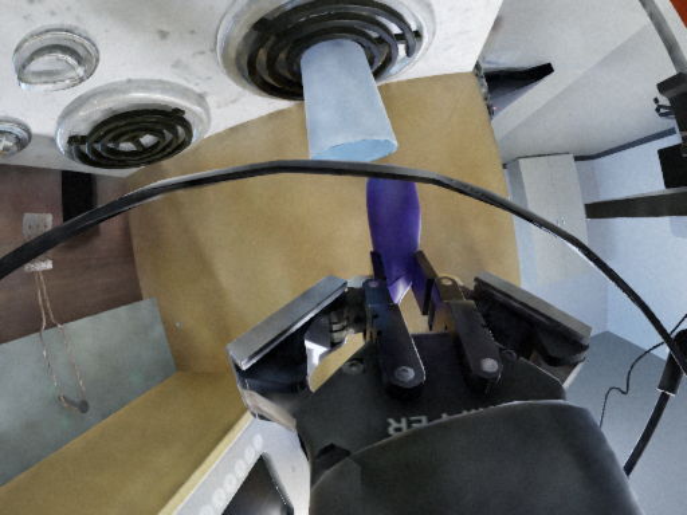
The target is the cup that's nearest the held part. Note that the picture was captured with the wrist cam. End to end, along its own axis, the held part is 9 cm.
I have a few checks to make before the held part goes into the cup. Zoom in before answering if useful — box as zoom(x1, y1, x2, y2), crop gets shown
zoom(200, 50, 450, 300)
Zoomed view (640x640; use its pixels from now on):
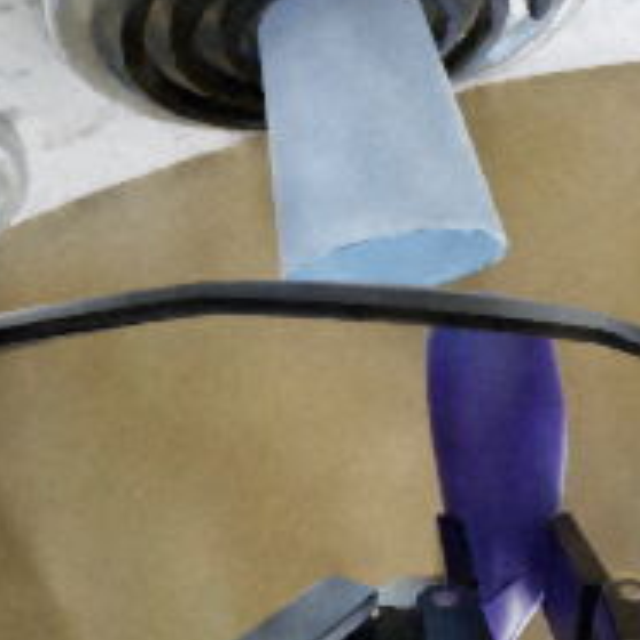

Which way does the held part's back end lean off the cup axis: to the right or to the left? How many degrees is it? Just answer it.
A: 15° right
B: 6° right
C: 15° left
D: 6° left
D

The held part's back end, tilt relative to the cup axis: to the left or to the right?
Left

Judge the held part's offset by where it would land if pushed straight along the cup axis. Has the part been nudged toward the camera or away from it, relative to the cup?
Away from it

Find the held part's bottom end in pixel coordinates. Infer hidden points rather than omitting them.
(482, 293)

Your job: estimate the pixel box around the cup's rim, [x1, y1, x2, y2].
[288, 230, 503, 300]

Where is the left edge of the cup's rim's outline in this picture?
(290, 292)

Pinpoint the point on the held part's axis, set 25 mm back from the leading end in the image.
(492, 397)

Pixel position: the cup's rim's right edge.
(503, 247)

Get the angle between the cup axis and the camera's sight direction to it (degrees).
74

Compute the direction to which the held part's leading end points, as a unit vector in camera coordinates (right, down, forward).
[-0.07, -1.00, -0.02]

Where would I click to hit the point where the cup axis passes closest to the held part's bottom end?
(400, 291)

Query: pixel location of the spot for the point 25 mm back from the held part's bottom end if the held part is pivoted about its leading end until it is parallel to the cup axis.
(504, 396)

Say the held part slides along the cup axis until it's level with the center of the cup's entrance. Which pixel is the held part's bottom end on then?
(477, 273)
